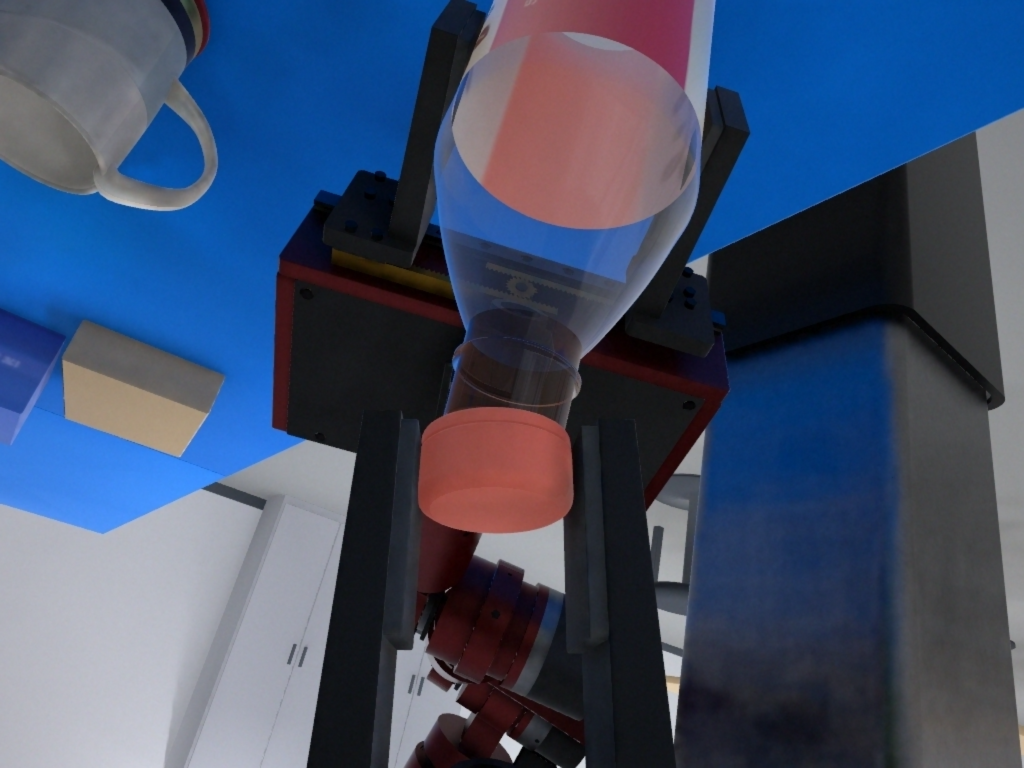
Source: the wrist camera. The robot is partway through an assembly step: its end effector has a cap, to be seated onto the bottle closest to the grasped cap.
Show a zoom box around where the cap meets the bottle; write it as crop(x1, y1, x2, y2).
crop(430, 330, 650, 550)
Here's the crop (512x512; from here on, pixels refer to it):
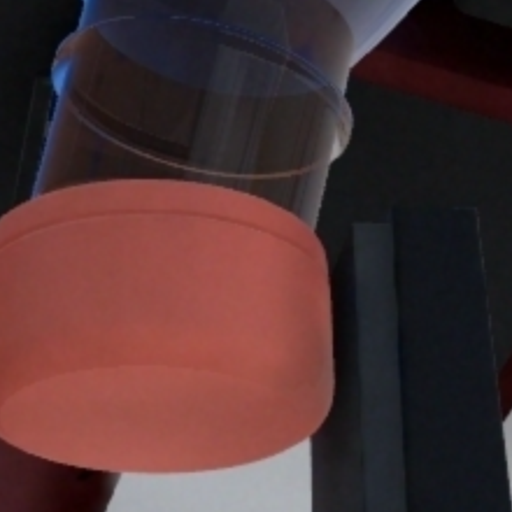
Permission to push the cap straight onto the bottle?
No. Tilt the cap's back end 11.0° left and 5.9° farther from the camera, pivoting on its leading end. Shift the cap 0.8 mm right and 4.7 mm farther from the camera. Then push it straight on.
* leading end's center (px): (154, 257)
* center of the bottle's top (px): (167, 238)
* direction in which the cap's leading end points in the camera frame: [0.01, -0.86, 0.51]
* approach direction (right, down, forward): [0.21, -0.88, 0.43]
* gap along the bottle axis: 3.8 mm
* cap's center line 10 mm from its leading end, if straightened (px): (127, 366)
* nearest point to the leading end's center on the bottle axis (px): (158, 277)
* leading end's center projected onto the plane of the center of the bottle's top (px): (163, 216)
